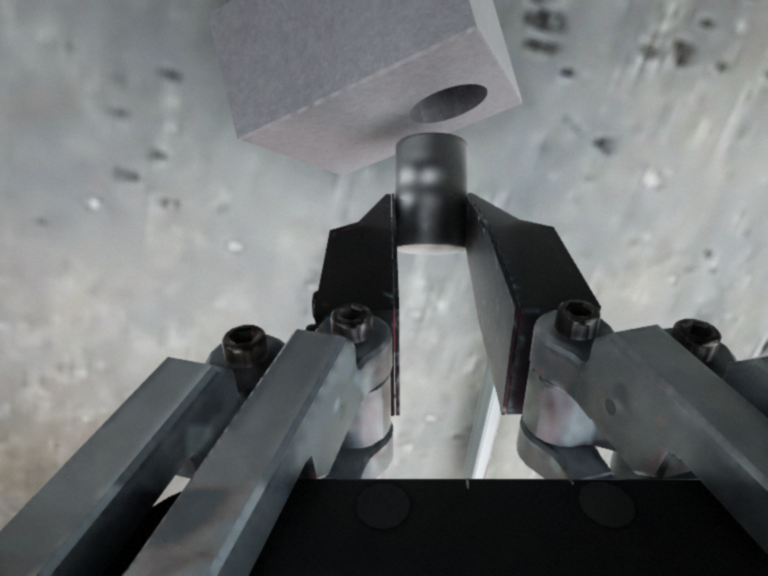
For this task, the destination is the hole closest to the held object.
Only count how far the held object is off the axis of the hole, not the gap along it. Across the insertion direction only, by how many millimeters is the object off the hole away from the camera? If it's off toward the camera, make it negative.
+2 mm
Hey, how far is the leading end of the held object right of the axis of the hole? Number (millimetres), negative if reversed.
-6
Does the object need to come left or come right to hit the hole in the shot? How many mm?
Right, 6 mm
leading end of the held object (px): (431, 144)
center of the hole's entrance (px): (448, 104)
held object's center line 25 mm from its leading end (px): (430, 249)
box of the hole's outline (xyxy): [409, 84, 487, 123]
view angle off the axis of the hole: 69°
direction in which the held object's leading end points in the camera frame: [0.02, -1.00, 0.07]
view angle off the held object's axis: 71°
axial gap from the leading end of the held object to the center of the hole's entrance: 7 mm
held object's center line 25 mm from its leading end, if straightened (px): (459, 245)
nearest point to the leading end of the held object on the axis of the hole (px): (456, 134)
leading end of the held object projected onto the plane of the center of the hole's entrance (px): (423, 115)
